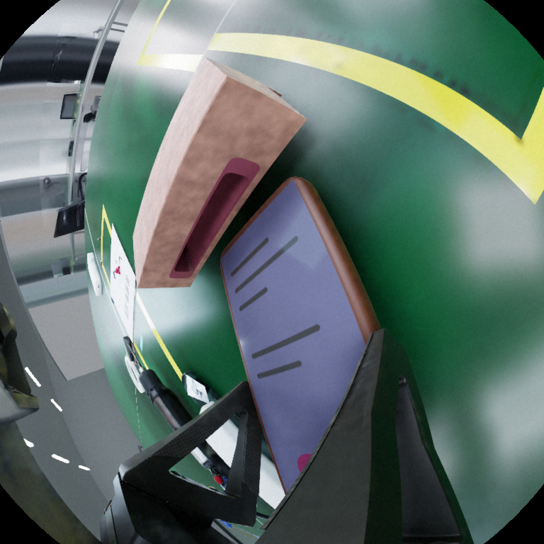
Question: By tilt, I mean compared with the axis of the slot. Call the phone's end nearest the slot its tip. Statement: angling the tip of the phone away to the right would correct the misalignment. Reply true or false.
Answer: false

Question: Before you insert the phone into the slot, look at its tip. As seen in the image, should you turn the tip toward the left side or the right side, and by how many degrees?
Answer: The left side, 6 degrees

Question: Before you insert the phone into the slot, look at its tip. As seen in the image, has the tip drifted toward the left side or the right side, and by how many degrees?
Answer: The right side, 6 degrees

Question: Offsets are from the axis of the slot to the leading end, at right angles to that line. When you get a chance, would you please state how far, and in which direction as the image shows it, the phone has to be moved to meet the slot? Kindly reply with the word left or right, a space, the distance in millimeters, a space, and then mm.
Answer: left 27.9 mm

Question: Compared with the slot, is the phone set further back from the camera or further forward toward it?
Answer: Further forward

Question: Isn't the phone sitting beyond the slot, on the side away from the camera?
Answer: No
